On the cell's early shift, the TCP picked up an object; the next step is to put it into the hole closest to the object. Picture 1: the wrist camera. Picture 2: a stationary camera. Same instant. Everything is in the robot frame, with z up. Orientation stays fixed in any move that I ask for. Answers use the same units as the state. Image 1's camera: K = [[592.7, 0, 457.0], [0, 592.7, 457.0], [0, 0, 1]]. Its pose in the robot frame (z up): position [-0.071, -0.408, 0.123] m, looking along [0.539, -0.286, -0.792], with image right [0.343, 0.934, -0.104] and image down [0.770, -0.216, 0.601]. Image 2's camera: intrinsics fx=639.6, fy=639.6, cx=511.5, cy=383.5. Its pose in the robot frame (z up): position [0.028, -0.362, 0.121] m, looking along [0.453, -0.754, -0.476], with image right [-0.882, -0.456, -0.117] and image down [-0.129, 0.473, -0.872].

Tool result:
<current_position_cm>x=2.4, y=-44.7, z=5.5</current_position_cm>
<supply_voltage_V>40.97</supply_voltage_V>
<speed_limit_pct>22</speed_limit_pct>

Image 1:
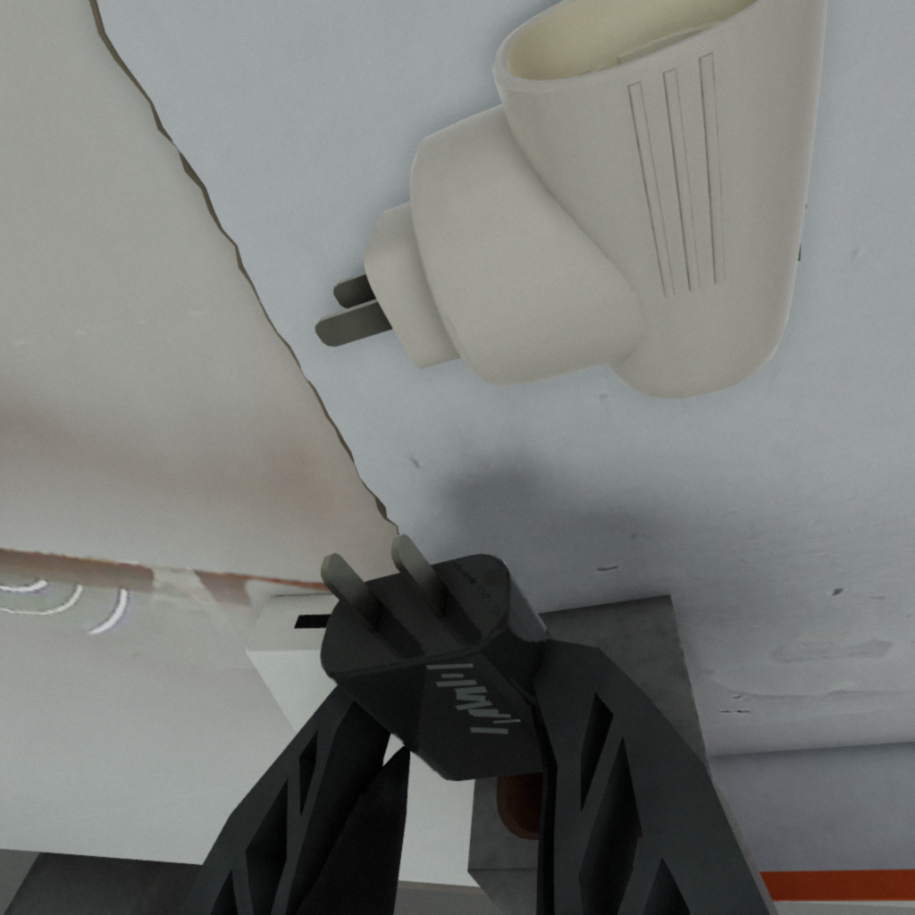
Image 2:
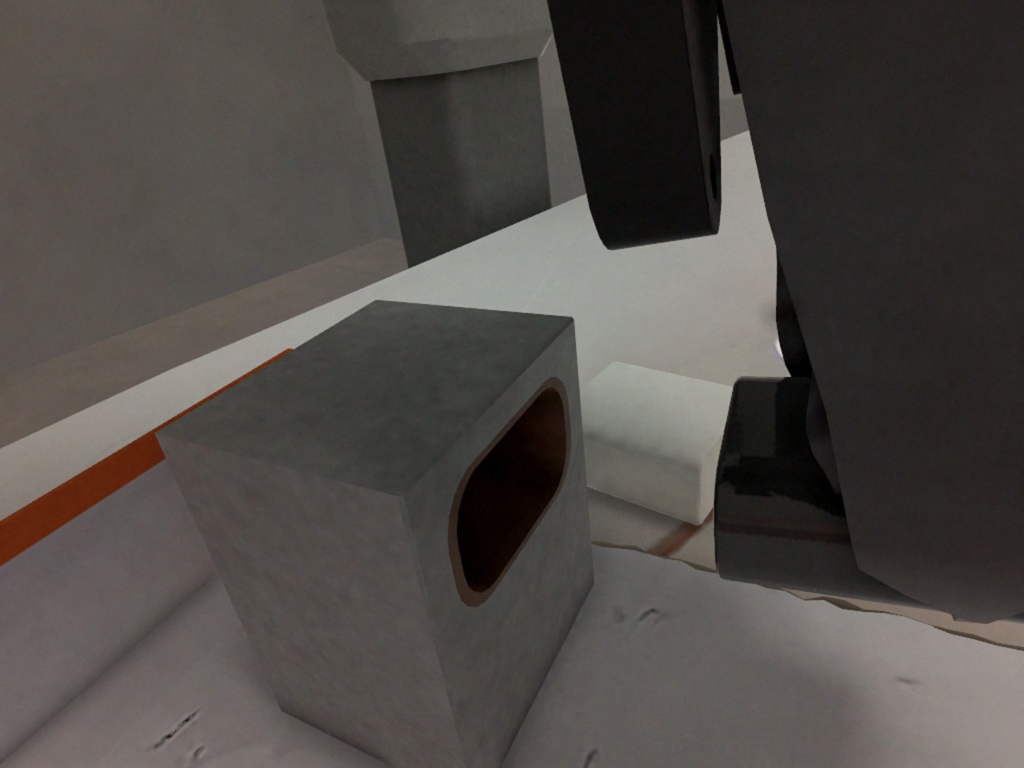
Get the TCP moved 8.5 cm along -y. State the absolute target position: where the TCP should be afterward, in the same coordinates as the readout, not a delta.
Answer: x=2.4, y=-53.2, z=5.5
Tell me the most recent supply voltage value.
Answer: 40.97 V
